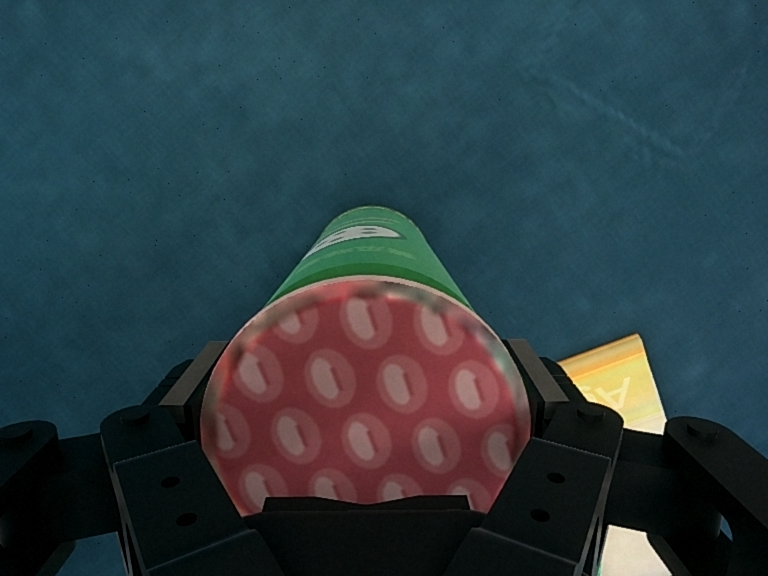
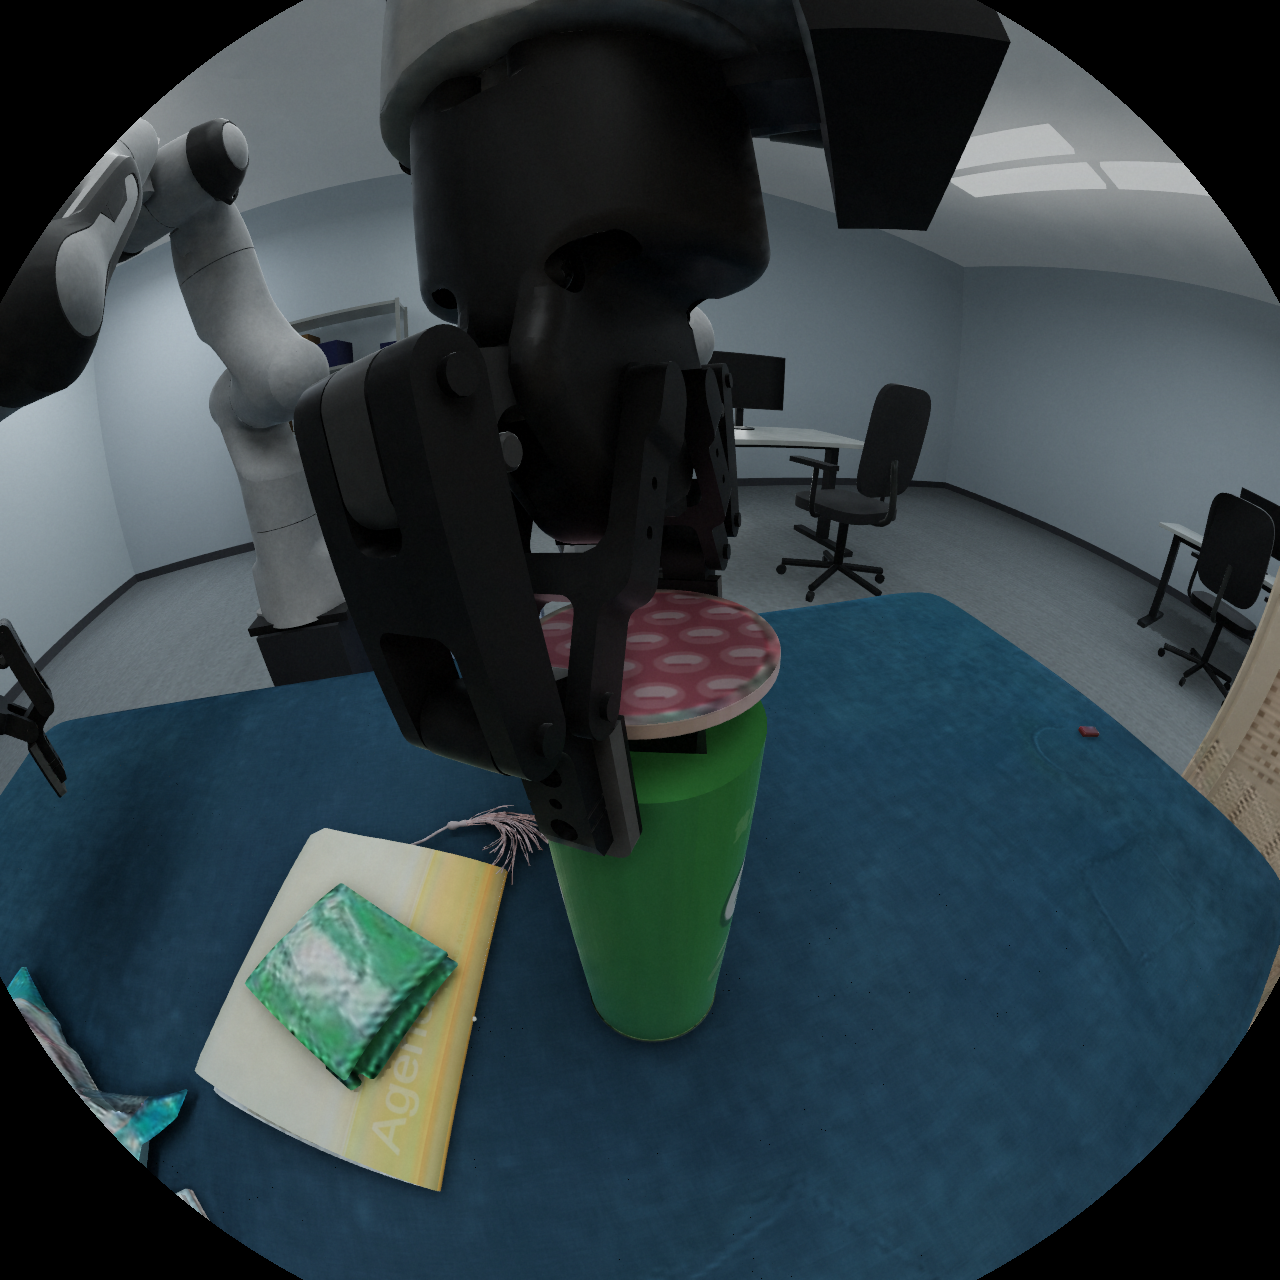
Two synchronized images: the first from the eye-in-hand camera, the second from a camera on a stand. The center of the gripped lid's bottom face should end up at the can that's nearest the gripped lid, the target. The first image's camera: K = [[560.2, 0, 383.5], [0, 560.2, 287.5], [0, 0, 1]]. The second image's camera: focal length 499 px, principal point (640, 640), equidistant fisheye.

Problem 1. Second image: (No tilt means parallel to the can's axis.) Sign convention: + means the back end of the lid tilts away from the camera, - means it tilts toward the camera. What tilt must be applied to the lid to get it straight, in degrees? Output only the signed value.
-2
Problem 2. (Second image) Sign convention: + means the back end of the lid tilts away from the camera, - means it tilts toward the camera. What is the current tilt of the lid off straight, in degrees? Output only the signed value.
+2
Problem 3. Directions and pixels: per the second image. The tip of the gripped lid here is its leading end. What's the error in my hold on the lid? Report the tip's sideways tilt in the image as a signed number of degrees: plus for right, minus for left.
3°
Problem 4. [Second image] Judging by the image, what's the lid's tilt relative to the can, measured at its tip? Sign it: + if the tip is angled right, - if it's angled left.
3°
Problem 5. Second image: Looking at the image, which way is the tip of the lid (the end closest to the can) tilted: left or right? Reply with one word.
right
